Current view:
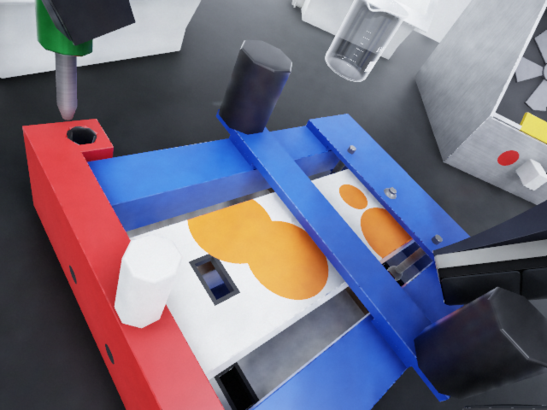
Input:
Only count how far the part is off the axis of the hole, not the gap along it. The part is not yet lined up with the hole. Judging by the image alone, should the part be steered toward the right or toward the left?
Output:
Toward the right
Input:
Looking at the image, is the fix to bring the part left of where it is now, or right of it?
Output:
The fix is to bring it right.
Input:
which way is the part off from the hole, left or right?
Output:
left
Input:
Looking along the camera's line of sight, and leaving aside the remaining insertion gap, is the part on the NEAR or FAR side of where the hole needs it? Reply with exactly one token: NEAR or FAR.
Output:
FAR
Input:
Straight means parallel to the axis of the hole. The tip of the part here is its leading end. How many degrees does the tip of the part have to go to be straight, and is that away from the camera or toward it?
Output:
14°, away from the camera
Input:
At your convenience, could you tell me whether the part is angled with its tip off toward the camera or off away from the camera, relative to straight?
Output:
Toward
